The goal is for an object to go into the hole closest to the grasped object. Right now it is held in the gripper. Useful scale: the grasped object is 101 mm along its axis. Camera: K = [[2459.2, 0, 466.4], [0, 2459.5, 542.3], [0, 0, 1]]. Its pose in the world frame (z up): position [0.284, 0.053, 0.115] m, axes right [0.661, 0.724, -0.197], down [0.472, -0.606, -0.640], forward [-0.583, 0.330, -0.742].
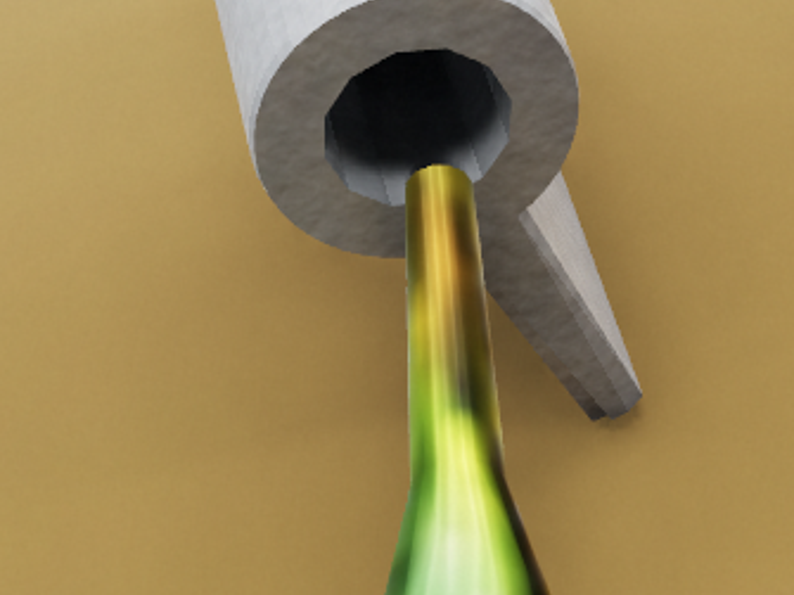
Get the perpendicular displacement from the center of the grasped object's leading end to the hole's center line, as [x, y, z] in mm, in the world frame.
[-0.1, -0.1, 1.6]

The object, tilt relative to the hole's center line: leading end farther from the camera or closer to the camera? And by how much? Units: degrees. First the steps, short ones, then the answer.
If it were straight, the object would be seen about 40° from end-on
It's seen about 48° from end-on
Its back end leans 48 - 40 = 8° farther from the camera, so its leading end points closer to the camera
Answer: Closer, 8°

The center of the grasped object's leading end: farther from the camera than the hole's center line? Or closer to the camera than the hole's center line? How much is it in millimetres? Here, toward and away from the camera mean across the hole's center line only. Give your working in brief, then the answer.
Leading end at (438, 188), hole at (418, 129)
Gap along the axis ≈ 2.6 mm
Pushed straight in, it lands at (428, 154)
Its miss has a component of 27.4 px farther from the camera
Scale that way ≈ 16.88 px/mm
Offset = 27.4 / 16.88 = 1.6 mm
Answer: Farther, 1.6 mm

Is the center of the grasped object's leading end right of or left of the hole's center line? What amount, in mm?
Right, 0.1 mm

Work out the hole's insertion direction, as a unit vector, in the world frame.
[-0.86, 0.51, 0.00]

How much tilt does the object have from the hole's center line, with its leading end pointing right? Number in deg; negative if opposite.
10

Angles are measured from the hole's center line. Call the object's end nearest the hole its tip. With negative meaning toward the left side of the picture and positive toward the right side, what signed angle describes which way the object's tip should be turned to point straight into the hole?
-10°
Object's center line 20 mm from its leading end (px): (462, 545)
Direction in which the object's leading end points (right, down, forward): [-0.06, -0.83, 0.56]
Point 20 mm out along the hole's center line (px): (508, 422)
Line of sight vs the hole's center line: 38°
